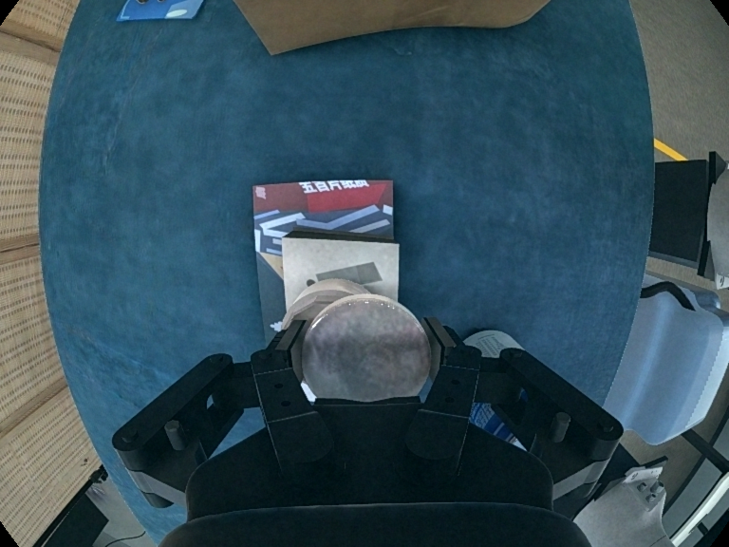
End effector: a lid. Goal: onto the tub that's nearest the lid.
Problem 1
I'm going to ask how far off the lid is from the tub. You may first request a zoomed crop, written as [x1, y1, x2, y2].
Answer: [250, 230, 550, 530]
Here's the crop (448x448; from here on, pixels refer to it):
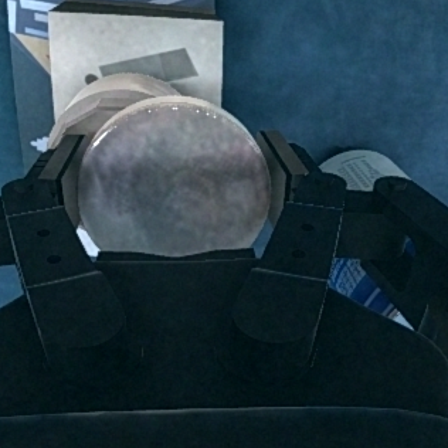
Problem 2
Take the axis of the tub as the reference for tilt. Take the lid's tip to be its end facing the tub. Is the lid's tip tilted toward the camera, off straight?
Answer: No.
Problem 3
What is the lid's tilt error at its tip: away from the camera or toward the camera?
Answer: The tip is off by 5.4° away from the camera.
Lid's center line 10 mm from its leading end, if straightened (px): (173, 199)
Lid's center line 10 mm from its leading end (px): (173, 196)
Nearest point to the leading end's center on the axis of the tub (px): (118, 186)
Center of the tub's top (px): (120, 179)
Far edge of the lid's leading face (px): (162, 261)
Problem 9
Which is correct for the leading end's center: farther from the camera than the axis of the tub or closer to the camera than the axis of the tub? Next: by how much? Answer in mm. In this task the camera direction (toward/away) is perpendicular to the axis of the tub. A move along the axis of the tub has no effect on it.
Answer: 3 mm closer
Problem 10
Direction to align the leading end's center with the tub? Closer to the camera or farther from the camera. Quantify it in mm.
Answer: 3 mm farther
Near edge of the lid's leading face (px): (185, 95)
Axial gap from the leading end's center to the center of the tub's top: 5 mm
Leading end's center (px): (173, 184)
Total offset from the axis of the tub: 17 mm
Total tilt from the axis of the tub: 5.4 degrees
